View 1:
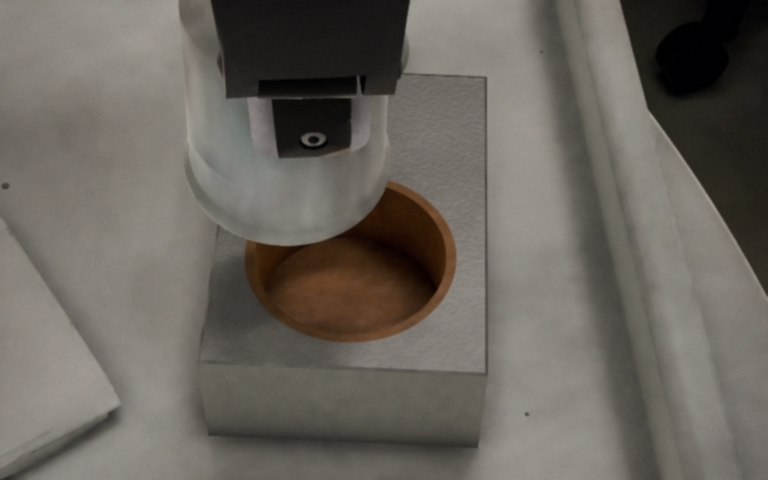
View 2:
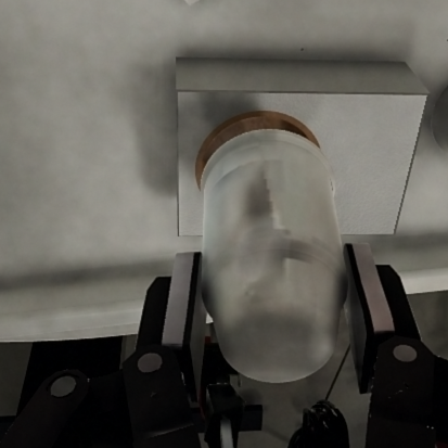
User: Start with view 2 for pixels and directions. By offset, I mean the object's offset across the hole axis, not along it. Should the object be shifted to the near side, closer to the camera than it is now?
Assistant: No
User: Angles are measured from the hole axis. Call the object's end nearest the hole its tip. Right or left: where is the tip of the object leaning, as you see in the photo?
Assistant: right
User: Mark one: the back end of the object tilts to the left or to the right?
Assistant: left
